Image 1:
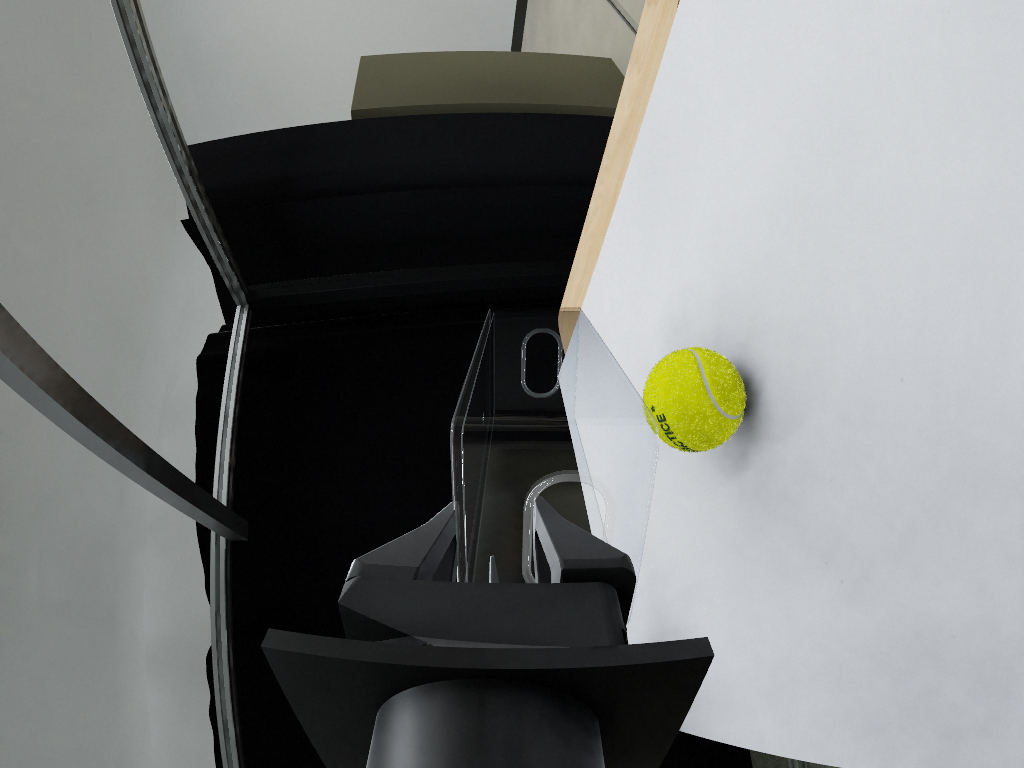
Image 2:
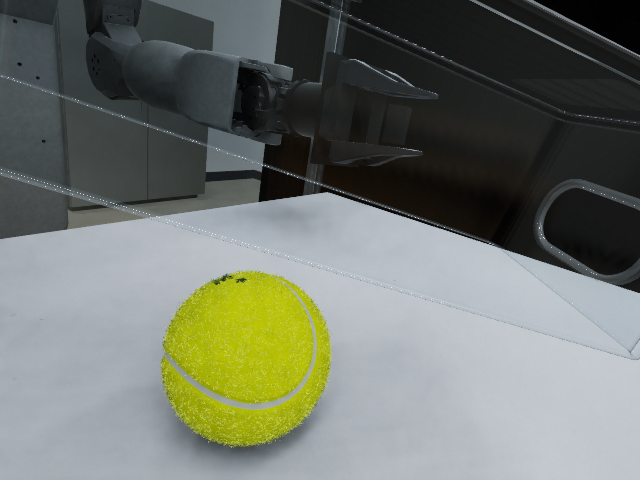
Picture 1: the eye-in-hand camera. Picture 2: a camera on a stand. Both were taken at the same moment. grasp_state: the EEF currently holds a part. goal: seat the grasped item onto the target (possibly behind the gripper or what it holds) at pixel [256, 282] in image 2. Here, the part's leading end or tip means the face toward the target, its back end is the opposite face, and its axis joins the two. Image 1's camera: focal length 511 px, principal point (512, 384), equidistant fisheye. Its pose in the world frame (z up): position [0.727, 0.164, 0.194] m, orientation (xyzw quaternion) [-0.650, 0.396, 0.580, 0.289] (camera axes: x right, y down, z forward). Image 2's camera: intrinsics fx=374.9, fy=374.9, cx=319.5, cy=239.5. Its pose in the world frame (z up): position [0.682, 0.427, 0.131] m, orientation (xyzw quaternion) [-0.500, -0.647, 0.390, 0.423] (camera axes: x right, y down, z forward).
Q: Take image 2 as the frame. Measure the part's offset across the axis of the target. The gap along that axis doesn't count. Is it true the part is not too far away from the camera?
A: No
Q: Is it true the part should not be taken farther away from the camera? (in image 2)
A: Yes
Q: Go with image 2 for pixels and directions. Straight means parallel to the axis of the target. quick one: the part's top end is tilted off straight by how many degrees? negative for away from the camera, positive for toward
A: +2°
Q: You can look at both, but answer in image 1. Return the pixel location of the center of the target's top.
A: (648, 404)
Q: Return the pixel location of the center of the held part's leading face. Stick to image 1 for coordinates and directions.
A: (599, 420)
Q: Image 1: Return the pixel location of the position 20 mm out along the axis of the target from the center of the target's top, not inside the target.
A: (618, 407)
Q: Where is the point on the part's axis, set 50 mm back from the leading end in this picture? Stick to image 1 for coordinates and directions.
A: (516, 419)
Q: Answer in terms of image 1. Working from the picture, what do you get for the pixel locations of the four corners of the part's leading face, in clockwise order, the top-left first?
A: (579, 305), (662, 427), (628, 631), (574, 417)
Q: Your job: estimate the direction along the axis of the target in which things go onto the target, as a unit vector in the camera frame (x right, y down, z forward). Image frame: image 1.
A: [0.98, -0.08, 0.16]
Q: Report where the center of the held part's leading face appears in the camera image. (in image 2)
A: (279, 200)
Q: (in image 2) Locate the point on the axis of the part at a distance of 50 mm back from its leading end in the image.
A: (327, 62)
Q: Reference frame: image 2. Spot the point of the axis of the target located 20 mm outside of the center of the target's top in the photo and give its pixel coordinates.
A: (261, 232)
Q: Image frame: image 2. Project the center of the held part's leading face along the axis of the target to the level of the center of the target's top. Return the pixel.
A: (270, 273)
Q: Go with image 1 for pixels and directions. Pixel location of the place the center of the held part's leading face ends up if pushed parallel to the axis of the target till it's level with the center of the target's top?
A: (644, 415)
